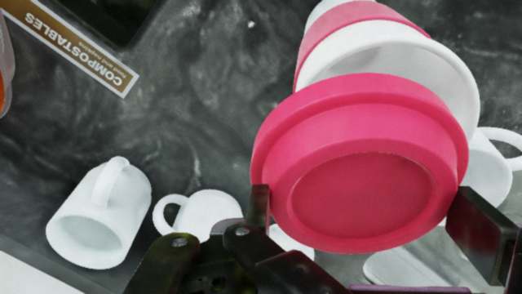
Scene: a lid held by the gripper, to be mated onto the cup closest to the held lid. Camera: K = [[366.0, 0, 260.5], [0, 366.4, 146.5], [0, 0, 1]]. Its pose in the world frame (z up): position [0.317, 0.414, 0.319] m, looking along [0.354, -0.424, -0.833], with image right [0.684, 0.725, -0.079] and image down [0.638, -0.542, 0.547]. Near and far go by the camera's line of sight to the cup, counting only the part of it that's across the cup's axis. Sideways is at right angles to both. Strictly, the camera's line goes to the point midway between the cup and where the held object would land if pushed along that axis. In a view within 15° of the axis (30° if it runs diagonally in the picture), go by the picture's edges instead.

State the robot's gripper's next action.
Tilt the lid's rear end 9.5° nearer to the camera, pivoting on its leading end. Shift the lid 17 mm to the right and 4 mm nearer to the camera. Then slide it straight on.

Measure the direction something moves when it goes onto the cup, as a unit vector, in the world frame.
[0.00, 0.00, -1.00]

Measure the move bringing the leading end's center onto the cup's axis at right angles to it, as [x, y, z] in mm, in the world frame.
[2.4, 17.6, 0.0]

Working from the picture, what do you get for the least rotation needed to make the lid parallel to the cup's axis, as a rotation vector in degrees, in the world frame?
[-5, -8, 0]

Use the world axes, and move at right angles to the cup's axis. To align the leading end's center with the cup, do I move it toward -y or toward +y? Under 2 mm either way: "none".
+y

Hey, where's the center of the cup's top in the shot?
(381,128)

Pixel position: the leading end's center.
(350,157)

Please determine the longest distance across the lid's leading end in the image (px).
205

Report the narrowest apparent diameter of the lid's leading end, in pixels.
143

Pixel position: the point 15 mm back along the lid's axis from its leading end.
(355,180)

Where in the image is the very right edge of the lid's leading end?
(456,130)

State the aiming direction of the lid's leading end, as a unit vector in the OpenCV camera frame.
[0.04, -0.68, 0.74]

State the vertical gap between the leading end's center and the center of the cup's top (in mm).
11

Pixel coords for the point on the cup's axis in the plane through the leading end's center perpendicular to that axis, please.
(385,140)

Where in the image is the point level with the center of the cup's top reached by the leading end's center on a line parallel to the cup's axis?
(348,145)

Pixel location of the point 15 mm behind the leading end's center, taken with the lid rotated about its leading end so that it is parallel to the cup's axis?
(355,176)
